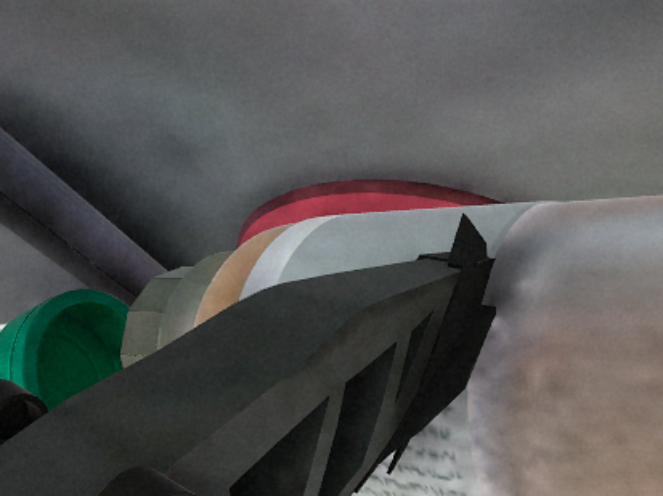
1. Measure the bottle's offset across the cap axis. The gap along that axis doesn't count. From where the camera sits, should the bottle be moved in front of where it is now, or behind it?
in front
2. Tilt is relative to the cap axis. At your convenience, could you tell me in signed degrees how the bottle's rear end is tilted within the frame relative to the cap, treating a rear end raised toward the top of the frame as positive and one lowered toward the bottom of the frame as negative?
-14°
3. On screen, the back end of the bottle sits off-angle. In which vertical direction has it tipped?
Down
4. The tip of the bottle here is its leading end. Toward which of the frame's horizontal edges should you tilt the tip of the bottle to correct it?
Toward the bottom edge
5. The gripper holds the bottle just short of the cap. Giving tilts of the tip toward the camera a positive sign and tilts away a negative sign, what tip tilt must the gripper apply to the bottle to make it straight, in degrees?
+5°
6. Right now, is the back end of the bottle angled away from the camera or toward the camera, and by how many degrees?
Toward the camera, 5 degrees
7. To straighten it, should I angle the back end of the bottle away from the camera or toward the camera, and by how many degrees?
Away from the camera, 5 degrees
